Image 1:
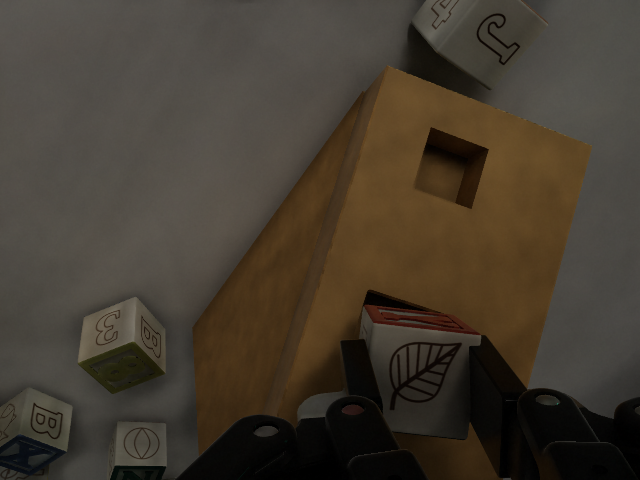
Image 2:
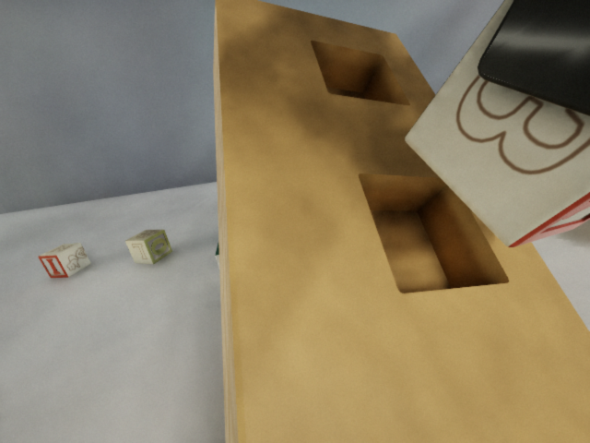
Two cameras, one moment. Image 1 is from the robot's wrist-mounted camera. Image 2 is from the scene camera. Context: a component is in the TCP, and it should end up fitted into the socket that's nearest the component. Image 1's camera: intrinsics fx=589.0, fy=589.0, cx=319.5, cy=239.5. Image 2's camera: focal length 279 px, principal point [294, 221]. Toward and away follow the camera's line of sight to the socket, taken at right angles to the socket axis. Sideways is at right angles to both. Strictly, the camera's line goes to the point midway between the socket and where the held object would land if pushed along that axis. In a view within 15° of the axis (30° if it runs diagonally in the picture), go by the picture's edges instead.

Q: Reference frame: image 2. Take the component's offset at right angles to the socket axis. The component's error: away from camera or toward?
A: Away from the camera.
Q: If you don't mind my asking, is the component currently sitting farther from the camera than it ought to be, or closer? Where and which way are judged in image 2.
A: farther
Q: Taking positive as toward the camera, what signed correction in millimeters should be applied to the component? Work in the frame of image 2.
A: +3.1 mm
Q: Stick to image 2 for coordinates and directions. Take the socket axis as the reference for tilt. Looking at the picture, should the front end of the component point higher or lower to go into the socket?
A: higher
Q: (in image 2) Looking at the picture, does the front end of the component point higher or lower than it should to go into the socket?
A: lower
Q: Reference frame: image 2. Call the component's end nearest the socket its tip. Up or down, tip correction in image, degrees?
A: Up 5°
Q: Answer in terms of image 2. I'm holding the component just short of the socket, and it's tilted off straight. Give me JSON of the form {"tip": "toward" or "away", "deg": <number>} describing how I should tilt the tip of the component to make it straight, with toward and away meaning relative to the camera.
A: {"tip": "away", "deg": 10}
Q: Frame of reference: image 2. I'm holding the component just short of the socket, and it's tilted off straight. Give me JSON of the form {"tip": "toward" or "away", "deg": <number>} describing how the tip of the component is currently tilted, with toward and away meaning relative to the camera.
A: {"tip": "toward", "deg": 10}
